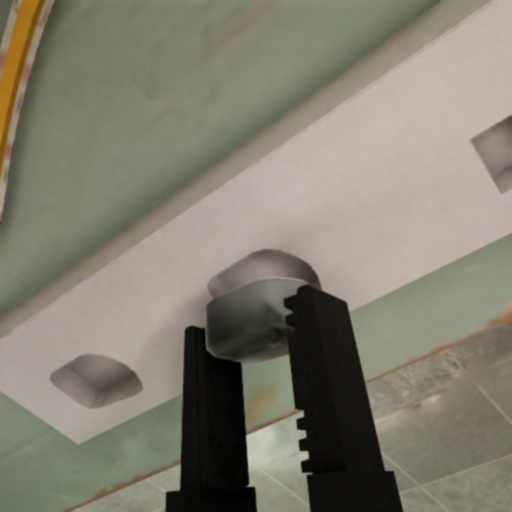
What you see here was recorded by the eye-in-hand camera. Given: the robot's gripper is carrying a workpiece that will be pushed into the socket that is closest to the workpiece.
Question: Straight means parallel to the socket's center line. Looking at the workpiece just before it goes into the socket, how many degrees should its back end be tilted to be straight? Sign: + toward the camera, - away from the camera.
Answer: +28°

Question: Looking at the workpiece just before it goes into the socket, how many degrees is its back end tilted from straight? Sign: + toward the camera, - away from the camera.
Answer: -28°

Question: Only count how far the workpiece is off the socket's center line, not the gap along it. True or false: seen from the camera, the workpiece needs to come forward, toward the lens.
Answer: False

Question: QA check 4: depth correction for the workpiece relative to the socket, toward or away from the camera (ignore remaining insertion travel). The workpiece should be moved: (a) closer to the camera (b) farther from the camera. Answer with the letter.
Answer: b

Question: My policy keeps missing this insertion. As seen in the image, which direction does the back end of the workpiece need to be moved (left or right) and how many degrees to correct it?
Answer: Left, 11 degrees

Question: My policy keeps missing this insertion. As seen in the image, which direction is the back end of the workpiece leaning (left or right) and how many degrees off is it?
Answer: Right, 11 degrees
